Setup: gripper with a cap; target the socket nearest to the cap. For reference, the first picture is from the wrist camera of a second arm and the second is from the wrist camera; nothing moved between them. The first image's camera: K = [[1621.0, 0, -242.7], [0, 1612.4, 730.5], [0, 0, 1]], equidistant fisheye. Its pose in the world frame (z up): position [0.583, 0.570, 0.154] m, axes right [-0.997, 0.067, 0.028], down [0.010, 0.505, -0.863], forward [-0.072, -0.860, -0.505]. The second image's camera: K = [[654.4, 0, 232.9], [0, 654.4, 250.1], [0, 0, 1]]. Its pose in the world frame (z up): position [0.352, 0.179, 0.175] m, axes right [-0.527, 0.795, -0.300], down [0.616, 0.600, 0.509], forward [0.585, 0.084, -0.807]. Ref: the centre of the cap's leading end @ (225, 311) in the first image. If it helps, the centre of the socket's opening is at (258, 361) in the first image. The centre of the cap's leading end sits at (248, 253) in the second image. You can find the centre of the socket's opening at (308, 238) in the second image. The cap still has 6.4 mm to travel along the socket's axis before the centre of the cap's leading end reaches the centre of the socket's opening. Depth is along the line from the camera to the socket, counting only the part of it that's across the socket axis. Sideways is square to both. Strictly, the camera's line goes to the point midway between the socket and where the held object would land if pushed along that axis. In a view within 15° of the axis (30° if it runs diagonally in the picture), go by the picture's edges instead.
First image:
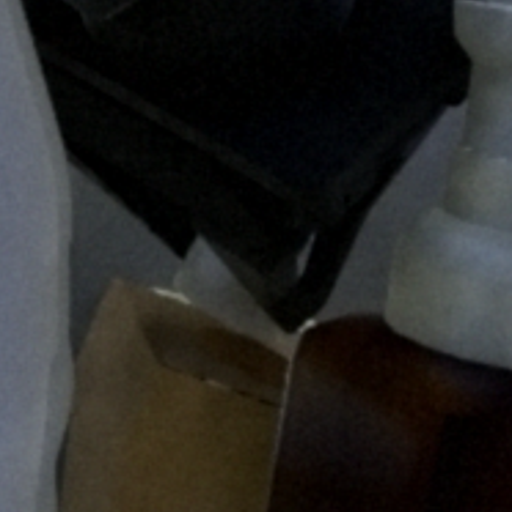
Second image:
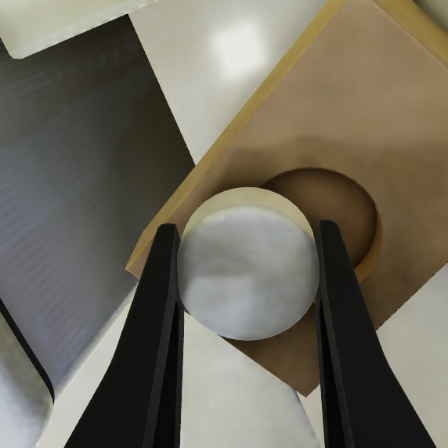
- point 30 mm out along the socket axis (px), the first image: (309, 256)
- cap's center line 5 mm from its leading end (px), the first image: (234, 294)
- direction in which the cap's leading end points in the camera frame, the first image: [-0.37, 0.77, 0.52]
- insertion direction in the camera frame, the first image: [-0.30, 0.77, 0.56]
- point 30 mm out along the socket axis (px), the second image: (316, 297)
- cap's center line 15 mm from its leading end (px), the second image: (246, 276)
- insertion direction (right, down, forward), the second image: [0.05, -0.39, 0.92]
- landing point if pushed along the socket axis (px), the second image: (248, 242)
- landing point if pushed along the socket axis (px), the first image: (215, 333)
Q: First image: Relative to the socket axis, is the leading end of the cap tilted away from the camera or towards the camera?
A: towards
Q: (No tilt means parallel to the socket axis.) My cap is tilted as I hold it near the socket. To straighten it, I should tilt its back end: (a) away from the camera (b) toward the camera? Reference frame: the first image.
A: b
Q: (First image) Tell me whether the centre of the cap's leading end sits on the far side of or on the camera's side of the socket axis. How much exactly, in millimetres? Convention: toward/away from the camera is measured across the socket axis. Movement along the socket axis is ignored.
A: far side, 5.5 mm
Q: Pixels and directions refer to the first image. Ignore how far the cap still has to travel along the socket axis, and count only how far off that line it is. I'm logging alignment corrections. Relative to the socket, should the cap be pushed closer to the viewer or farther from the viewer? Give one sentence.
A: It should be pushed closer to the viewer.
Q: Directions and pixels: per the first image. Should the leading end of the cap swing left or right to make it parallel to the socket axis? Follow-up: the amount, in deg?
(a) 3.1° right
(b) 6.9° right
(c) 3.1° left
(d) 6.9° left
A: a
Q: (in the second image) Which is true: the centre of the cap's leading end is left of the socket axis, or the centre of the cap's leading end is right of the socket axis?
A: left
